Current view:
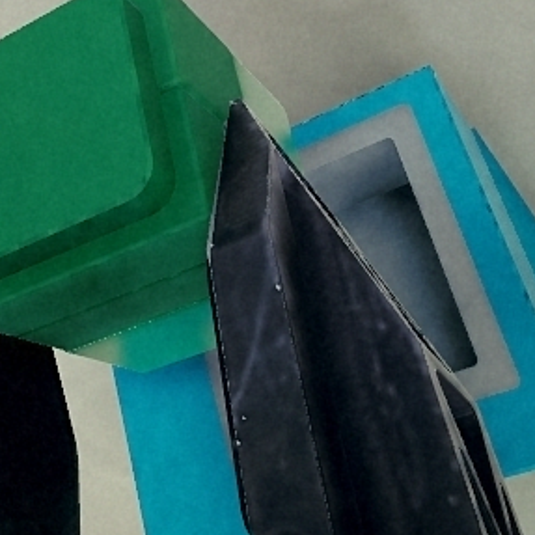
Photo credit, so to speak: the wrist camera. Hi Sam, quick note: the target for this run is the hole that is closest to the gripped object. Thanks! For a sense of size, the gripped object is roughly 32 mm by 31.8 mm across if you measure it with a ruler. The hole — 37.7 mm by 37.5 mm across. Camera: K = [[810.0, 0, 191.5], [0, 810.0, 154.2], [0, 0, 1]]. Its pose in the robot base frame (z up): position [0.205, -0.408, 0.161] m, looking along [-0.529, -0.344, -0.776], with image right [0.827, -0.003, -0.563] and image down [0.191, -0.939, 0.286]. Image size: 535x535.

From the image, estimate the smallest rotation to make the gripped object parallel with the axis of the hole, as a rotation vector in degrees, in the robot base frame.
[5, 2, -1]
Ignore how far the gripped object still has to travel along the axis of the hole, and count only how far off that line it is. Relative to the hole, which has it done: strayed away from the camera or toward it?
away
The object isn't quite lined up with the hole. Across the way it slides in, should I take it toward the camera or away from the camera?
toward
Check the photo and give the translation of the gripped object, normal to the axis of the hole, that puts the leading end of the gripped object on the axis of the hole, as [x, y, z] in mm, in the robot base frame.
[10.7, -1.3, 0.8]
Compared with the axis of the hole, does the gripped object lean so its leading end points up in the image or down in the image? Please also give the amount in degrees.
down, 5°
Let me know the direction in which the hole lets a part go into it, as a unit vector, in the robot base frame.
[0.00, -0.54, -0.84]
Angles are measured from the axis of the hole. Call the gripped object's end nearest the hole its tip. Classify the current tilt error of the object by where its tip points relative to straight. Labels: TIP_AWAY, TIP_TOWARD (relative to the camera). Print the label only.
TIP_TOWARD
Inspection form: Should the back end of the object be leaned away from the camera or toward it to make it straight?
The back end should be leaned 2° toward the camera.
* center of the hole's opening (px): (321,284)
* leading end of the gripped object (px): (214,237)
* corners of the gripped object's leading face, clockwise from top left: (110,184), (284,106), (343,304), (140,374)
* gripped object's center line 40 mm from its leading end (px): (46,136)
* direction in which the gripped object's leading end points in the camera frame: [0.47, 0.36, 0.80]
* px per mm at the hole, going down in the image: 6.3
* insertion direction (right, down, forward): [0.48, 0.27, 0.84]
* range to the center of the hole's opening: 13.3 cm
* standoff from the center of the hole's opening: 19.1 mm
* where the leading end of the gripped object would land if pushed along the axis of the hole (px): (265,258)
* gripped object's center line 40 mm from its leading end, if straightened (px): (44,170)
